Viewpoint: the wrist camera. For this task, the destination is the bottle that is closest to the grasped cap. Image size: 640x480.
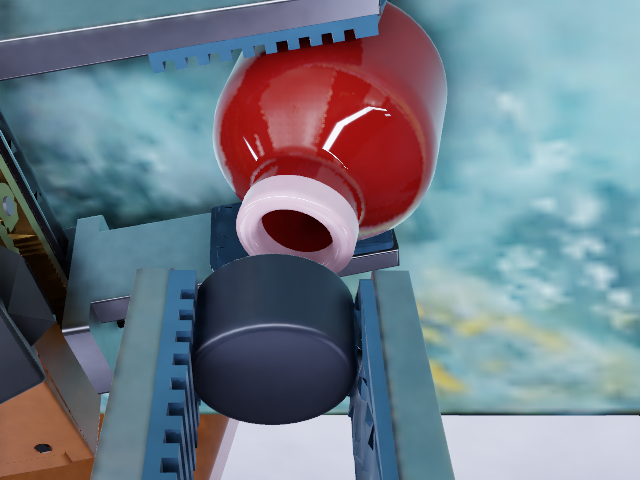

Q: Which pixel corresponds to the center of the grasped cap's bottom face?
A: (273, 310)
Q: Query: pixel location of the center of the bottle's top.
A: (292, 241)
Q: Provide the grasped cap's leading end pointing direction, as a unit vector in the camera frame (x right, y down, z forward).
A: [-0.04, -0.68, 0.73]
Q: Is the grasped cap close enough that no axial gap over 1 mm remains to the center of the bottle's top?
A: No
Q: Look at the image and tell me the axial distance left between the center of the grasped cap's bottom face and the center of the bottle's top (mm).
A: 17.0
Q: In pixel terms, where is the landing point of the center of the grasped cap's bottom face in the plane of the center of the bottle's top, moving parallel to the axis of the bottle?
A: (297, 235)
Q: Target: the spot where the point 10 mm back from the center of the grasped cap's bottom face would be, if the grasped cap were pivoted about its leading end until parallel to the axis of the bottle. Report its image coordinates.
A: (257, 360)
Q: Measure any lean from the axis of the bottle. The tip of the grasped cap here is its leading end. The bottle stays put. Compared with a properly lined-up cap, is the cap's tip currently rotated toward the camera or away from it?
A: The tip is rotated 7° away from the camera.
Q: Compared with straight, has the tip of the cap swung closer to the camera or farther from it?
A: farther
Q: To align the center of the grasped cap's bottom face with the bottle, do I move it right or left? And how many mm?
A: 0.5 mm left
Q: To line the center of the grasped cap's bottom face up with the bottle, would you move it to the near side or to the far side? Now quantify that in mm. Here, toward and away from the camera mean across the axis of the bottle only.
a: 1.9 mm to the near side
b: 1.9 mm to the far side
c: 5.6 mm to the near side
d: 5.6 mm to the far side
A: b
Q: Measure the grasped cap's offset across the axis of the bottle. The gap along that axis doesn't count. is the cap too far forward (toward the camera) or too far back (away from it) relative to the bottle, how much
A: too far forward, 1.9 mm
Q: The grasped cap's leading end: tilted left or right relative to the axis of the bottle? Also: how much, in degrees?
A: 13° left
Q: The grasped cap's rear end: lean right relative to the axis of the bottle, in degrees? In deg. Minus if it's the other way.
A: 13
